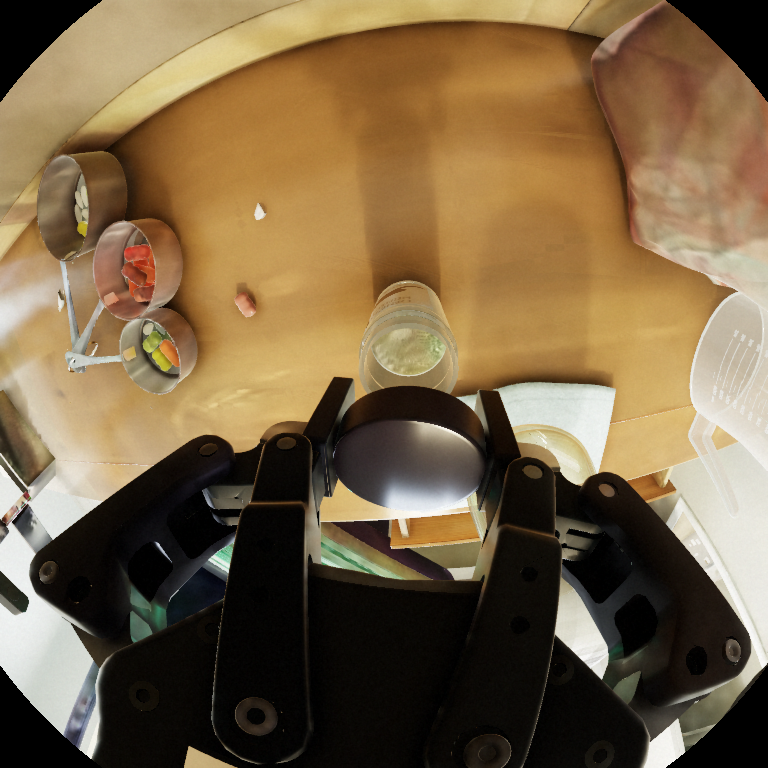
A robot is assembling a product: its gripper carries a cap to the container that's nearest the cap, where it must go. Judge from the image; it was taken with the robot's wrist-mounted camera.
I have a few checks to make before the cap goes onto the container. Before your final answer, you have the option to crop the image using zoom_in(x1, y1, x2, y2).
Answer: zoom_in(270, 220, 600, 550)
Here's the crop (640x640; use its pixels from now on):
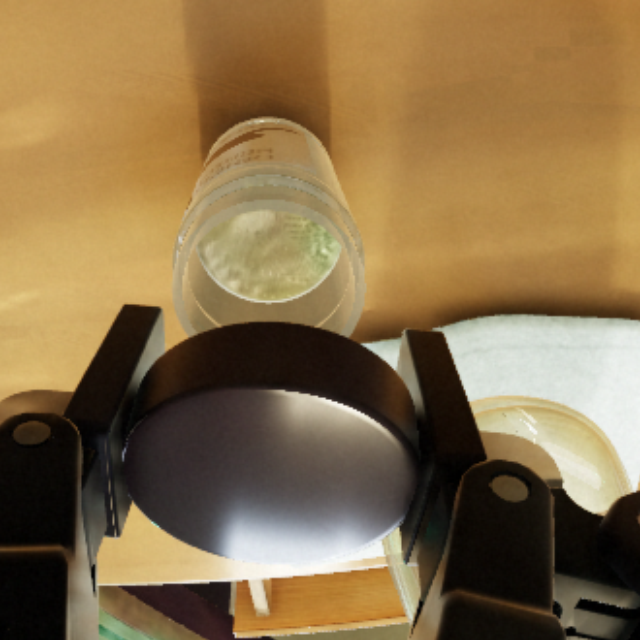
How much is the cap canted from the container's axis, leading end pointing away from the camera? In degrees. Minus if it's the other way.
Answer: -11
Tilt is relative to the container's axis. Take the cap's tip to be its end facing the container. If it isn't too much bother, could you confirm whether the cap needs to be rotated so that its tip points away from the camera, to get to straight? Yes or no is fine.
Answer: Yes
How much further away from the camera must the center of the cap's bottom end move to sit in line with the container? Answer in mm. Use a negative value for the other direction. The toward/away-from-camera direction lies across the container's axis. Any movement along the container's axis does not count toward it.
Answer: -7
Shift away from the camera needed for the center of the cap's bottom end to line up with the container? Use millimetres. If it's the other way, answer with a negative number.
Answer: -7
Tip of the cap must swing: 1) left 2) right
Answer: 1
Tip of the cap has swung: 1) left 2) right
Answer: 2
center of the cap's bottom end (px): [274, 430]
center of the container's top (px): [268, 293]
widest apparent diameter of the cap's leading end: 281 px
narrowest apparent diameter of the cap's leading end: 188 px
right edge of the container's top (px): [366, 293]
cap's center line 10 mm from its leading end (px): [269, 481]
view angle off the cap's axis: 49°
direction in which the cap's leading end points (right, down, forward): [0.13, -0.62, 0.77]
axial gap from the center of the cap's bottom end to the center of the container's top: 34 mm
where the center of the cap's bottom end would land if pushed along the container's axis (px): [273, 326]
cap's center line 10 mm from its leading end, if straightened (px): [274, 472]
